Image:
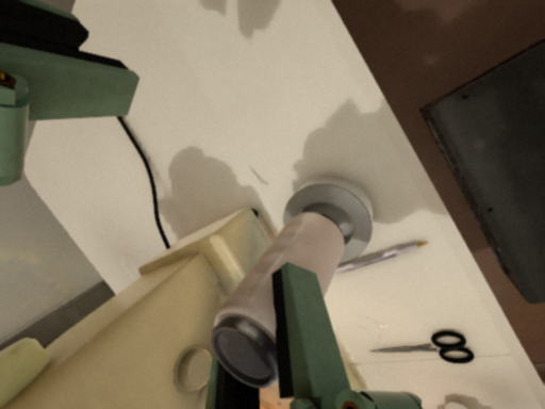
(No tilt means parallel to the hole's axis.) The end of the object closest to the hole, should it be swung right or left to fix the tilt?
It should be swung left.
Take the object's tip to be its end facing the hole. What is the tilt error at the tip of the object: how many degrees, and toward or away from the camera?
2° away from the camera
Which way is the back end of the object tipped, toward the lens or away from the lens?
Toward the lens
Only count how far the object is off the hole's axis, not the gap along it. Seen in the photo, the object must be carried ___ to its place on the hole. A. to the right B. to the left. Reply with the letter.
A
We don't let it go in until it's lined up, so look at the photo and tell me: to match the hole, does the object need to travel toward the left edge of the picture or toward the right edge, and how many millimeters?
Toward the right edge, 4.2 mm
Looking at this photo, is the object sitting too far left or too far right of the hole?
It's sitting too far left.
